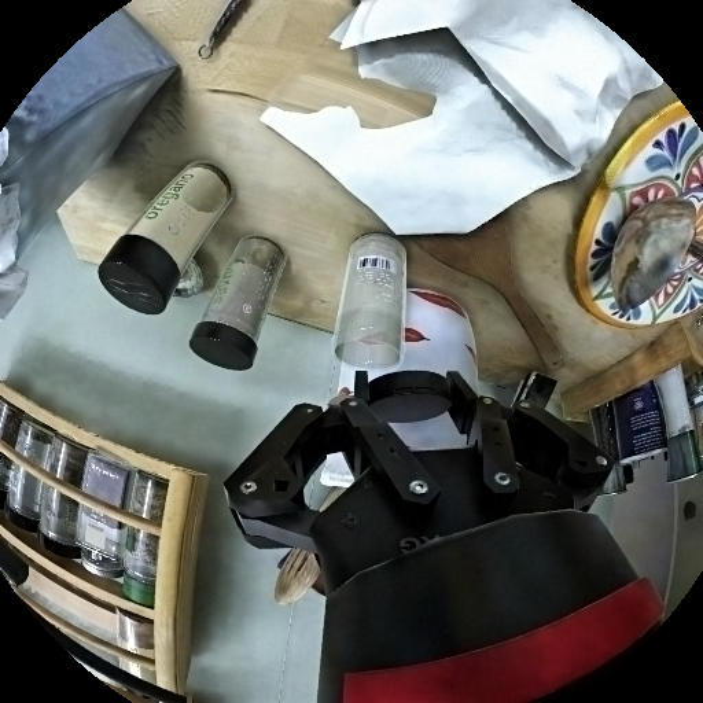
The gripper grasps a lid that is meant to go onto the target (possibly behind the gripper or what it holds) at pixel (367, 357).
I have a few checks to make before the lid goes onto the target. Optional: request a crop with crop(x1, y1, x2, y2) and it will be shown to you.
crop(280, 230, 570, 520)
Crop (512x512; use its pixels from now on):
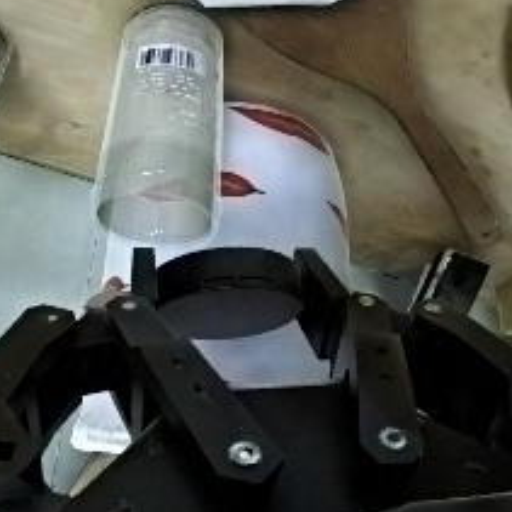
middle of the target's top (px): (153, 224)
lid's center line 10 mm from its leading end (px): (225, 309)
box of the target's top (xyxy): [89, 191, 218, 251]
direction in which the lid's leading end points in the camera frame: [0.01, -0.85, 0.52]
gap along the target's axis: 19.6 mm
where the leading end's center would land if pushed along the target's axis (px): (226, 229)
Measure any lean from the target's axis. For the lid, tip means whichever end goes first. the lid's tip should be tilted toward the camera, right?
yes
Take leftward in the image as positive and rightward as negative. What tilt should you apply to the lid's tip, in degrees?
-6.7°
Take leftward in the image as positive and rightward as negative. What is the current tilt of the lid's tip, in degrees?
6.7°
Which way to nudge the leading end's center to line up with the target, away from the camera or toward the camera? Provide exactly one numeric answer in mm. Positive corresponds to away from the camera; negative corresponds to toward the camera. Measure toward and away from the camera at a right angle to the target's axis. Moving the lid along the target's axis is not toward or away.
+0.7
